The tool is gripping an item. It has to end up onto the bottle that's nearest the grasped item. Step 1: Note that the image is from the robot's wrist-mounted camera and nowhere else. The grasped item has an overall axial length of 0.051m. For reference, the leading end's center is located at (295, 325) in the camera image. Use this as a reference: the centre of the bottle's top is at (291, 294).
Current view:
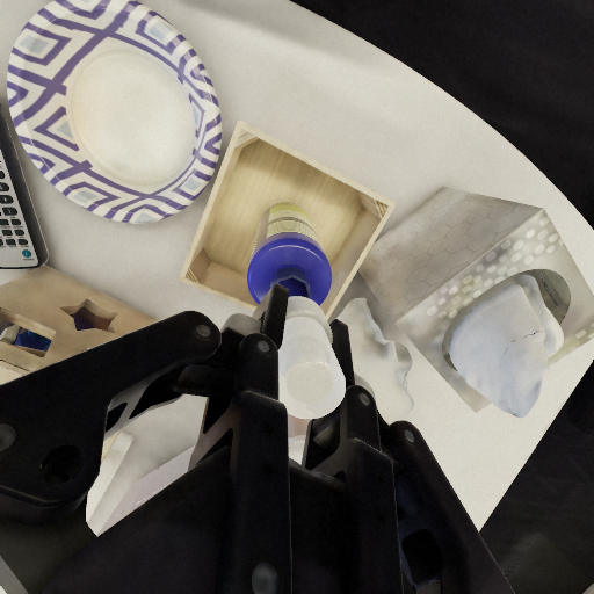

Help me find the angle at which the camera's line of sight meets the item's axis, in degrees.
24 degrees

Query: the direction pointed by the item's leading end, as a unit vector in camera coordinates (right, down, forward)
[-0.11, -0.32, 0.94]

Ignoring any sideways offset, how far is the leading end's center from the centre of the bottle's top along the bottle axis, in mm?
33.9 mm

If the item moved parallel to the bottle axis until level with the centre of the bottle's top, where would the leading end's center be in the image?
(291, 294)

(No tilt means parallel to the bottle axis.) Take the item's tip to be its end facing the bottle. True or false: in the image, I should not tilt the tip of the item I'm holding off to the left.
True

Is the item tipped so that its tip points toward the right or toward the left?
Its tip points toward the left.

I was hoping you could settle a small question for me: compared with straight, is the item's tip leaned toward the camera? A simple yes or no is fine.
No

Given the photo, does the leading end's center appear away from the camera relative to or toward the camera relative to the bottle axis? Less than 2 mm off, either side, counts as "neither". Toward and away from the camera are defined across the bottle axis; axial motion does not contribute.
neither
